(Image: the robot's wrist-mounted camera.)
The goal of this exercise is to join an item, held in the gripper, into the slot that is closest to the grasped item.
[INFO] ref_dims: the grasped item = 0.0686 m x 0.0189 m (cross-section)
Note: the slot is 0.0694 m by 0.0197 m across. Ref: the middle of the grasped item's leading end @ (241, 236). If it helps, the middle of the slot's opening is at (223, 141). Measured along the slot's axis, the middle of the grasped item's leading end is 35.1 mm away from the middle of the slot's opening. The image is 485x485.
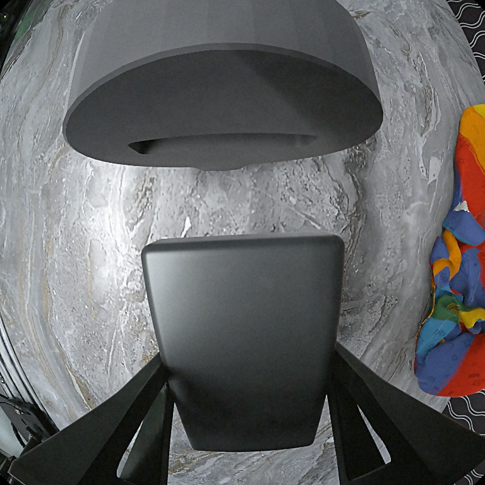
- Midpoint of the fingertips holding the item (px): (248, 362)
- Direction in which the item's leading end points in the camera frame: [-0.05, -0.98, -0.17]
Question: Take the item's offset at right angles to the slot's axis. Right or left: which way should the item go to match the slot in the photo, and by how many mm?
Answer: Left, 4.9 mm
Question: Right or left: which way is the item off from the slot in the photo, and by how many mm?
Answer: Right, 4.9 mm
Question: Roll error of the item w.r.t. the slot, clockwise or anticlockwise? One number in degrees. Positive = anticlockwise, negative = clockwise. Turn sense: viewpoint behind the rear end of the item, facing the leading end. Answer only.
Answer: 6.0
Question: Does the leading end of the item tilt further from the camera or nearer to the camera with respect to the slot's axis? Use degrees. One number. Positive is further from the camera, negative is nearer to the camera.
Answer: -0.7
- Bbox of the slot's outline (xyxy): [124, 135, 321, 155]
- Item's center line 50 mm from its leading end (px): (248, 358)
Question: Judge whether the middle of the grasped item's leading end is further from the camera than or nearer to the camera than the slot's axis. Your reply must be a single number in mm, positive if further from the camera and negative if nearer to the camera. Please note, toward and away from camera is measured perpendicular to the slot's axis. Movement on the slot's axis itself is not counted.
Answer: -8.3
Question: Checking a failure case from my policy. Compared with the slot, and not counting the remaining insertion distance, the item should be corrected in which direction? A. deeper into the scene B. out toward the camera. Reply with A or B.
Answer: A
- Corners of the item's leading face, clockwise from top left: (138, 245), (157, 237), (327, 229), (345, 235)
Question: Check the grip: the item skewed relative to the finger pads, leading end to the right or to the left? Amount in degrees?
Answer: Left, 0.4 degrees
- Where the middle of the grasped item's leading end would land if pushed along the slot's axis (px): (236, 134)
